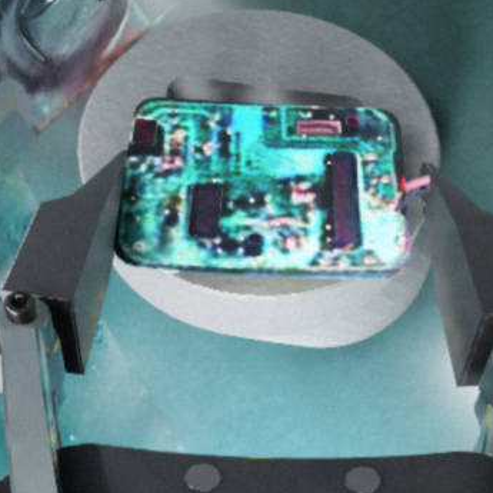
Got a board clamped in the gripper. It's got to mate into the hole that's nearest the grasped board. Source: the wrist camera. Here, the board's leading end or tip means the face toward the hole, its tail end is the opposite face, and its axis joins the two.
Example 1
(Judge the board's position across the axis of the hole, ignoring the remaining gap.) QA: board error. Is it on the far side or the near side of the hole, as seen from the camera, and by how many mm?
Near side, 34.9 mm
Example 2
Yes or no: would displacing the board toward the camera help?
No
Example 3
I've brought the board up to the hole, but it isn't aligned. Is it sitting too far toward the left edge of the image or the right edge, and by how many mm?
The right edge, 3.6 mm
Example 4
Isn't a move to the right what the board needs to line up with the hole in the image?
No
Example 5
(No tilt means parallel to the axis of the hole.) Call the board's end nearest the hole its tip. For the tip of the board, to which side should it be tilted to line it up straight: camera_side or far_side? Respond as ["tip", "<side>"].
["tip", "camera_side"]
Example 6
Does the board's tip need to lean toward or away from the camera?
It needs to lean toward the camera.
